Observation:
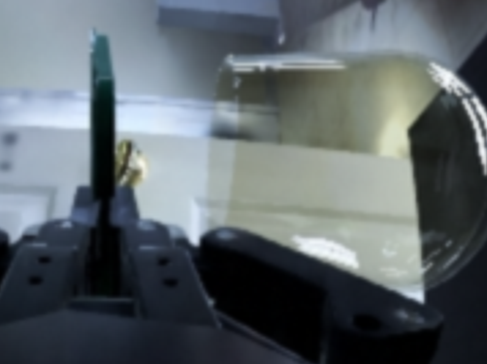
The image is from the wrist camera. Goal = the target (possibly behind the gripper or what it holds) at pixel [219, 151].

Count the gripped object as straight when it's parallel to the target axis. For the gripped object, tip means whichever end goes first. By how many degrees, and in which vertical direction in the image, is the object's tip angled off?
3.8° up
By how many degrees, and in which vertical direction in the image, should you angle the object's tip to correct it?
3.8° down
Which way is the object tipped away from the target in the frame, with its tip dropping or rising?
rising
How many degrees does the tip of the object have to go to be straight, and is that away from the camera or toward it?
4.2°, toward the camera
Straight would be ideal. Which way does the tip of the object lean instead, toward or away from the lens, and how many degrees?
Away from the lens, 4.2°
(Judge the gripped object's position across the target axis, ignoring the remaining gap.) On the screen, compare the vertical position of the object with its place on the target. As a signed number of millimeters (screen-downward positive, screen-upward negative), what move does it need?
-9.8 mm
